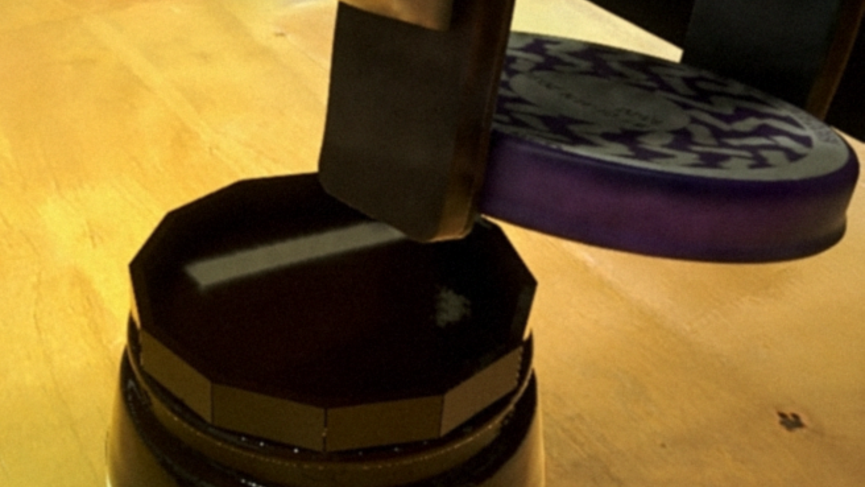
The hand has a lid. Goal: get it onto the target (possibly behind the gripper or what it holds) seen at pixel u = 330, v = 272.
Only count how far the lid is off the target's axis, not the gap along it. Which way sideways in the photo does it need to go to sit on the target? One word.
left
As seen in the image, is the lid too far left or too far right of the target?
Too far right
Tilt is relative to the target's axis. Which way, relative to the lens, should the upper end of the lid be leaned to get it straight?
Toward the lens
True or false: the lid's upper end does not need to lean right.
true
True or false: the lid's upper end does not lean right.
false
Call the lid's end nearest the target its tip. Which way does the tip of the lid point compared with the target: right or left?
Left
